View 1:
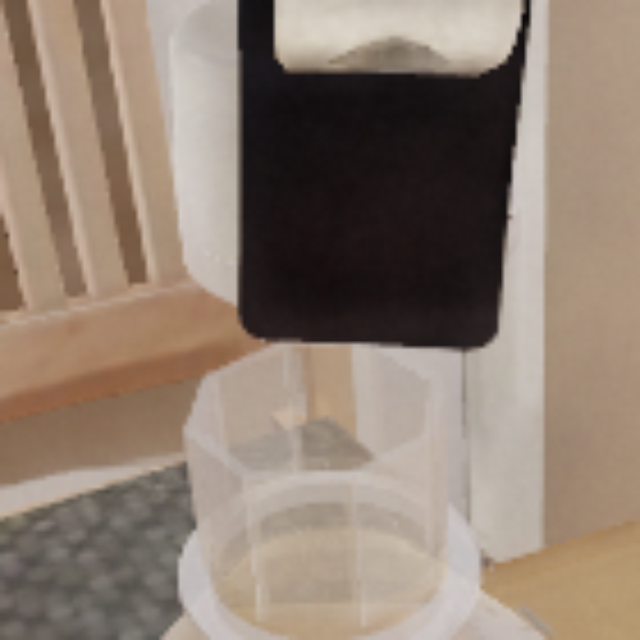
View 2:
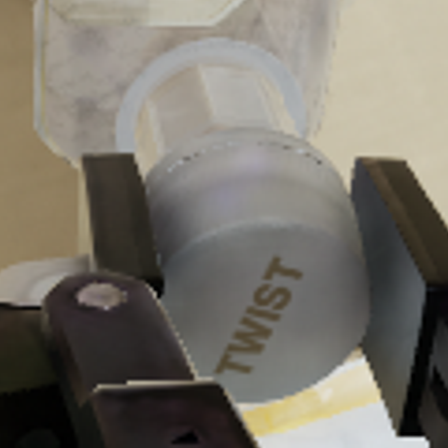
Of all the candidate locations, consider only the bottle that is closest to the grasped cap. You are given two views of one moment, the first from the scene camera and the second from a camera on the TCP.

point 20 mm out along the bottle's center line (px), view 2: (249, 263)
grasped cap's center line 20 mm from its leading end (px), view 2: (259, 313)
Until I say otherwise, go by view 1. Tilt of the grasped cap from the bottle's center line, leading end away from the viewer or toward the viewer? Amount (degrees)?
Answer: toward, 1°
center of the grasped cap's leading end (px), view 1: (350, 235)
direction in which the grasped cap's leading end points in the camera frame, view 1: [0.10, 0.87, 0.49]
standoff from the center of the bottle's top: 0.0179 m
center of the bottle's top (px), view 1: (315, 404)
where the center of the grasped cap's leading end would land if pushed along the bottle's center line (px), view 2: (220, 164)
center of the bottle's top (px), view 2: (228, 190)
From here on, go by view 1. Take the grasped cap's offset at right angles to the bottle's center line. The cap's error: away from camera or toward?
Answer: Away from the camera.
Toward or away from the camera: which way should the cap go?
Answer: Toward the camera
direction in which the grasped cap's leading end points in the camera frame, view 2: [0.03, -0.44, 0.90]
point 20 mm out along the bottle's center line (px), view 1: (299, 226)
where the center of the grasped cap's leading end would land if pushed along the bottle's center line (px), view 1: (360, 392)
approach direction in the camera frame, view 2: [0.01, -0.43, 0.90]
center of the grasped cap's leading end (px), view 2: (238, 227)
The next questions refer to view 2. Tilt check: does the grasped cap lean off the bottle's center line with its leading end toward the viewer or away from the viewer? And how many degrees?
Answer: 0°
